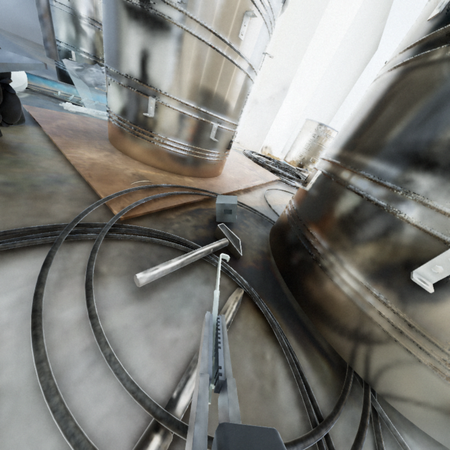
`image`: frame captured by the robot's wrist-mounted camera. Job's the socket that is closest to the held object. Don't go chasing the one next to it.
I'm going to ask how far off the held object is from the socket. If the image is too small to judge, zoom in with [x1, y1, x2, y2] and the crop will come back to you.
[170, 180, 290, 300]
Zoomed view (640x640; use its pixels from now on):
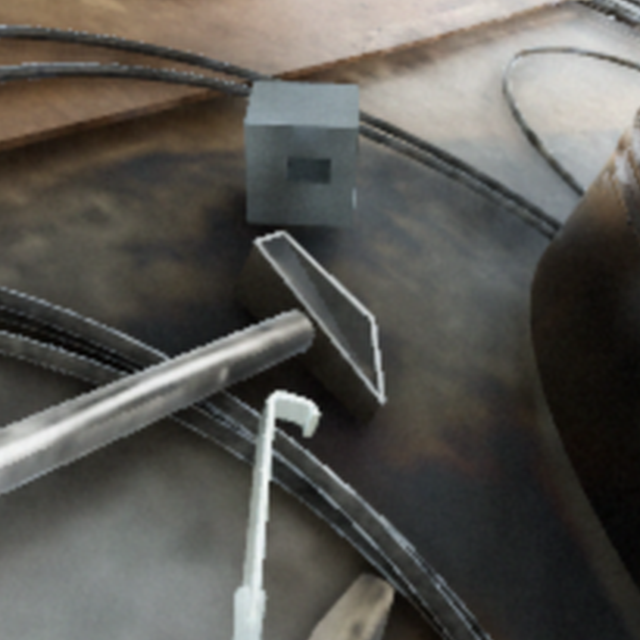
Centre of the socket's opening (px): (307, 170)
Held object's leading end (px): (289, 404)
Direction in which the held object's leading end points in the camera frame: [0.03, -0.51, 0.86]

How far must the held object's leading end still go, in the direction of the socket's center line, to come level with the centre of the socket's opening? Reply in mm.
Hard to tell at this size: roughly 117 to 153 mm. A closer look would settle it.
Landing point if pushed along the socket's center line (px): (309, 166)
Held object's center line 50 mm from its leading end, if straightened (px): (276, 562)

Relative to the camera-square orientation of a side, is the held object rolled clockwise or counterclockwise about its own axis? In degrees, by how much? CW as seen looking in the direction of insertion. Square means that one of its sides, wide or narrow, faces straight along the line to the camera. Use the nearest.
Clockwise, 15.9°

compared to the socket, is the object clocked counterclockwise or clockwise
clockwise

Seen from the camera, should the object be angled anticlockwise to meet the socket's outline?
Yes

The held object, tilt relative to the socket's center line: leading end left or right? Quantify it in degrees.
Left, 1.0°

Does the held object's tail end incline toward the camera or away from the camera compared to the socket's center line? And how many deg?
Toward, 4.3°

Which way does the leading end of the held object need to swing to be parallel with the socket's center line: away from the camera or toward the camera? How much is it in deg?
Toward, 4.3°
